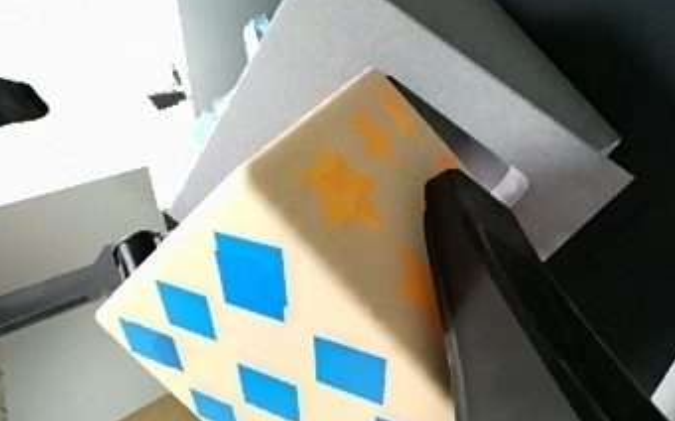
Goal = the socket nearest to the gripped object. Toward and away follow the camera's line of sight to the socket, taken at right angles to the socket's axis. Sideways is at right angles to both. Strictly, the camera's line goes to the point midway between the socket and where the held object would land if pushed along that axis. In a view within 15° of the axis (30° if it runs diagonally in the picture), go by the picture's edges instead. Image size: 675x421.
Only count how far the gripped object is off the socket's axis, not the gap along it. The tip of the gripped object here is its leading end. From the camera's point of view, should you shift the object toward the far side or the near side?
The far side
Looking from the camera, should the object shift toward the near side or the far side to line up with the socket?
Far side
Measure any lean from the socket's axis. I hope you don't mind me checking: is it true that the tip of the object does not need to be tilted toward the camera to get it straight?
Yes
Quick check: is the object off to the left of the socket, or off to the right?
It's off to the left.
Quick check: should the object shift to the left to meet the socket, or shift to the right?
It should shift to the right.
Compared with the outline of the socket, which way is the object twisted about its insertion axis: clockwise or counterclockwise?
It's twisted clockwise.
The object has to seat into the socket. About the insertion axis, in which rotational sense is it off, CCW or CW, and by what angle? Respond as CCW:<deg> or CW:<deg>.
CW:13
